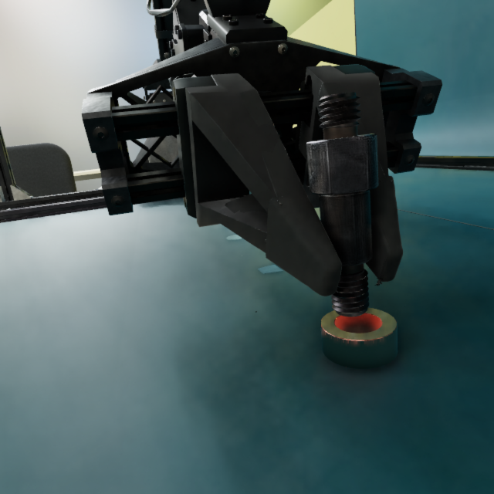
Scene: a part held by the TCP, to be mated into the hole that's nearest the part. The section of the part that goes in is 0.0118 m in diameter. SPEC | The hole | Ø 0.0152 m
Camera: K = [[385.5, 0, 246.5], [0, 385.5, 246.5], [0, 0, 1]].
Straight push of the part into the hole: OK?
Not yet. Move the part 2.4 mm right and 3.4 mm farther from the camera. Then slide it straight in.
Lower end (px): (349,310)
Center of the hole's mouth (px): (357,322)
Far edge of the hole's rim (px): (357,312)
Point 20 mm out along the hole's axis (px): (355,266)
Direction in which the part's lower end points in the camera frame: [0.12, 0.96, 0.26]
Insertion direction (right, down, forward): [0.11, 0.96, 0.26]
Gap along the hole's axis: 6.0 mm
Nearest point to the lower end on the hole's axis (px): (357,305)
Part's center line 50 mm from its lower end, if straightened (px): (342,154)
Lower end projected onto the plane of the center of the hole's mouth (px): (350,326)
